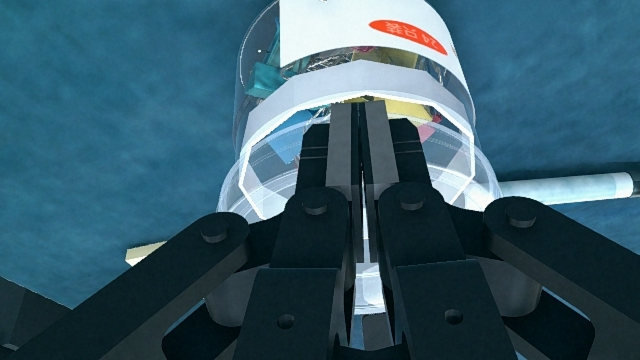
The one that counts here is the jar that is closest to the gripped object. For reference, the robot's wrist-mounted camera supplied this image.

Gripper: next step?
Swing the gripped object's tail end 2° to the far side, pivoting on its leading end. Then guide it straight on.

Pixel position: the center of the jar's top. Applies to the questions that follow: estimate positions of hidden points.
[357, 180]

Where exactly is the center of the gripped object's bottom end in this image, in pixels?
[356, 210]

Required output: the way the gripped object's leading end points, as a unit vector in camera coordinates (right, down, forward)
[-0.02, -0.77, 0.63]

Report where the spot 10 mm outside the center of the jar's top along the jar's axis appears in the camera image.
[360, 201]

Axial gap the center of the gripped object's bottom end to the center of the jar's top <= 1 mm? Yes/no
no

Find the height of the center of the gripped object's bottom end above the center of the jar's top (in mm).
14.5 mm

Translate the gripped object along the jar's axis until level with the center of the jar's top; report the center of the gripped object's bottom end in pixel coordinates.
[353, 179]
